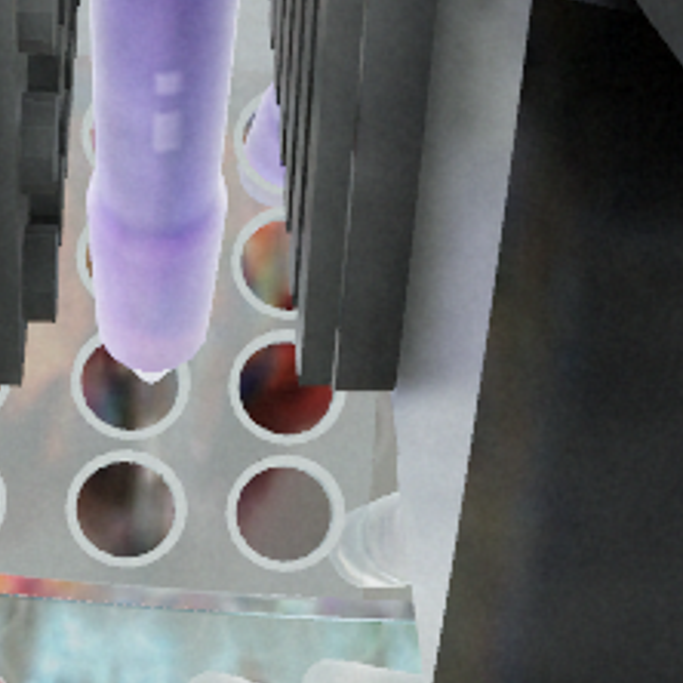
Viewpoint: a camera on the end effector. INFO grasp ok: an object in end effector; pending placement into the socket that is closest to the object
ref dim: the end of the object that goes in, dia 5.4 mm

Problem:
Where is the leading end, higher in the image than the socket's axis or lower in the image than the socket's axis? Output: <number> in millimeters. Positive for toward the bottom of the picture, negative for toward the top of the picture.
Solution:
+3.2
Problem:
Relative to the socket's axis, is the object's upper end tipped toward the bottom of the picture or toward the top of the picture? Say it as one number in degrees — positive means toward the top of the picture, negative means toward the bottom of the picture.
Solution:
+13
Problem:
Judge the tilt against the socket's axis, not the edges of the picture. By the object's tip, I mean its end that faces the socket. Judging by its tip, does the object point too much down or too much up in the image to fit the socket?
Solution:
down
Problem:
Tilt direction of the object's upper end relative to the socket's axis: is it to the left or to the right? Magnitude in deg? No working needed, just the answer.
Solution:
3 degrees left
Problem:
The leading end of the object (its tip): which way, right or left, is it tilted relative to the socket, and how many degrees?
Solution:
Right, 3°
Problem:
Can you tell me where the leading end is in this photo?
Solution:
(150, 376)
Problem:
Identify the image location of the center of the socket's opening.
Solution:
(130, 381)
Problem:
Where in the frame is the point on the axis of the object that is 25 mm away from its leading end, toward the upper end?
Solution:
(154, 285)
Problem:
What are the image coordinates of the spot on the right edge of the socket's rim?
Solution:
(180, 382)
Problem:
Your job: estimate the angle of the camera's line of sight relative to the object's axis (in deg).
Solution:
19
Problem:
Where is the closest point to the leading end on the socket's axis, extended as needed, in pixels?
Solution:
(150, 345)
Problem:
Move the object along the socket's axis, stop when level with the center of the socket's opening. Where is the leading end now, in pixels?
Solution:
(130, 408)
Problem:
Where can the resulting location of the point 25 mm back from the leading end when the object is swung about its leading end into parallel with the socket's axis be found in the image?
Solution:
(171, 343)
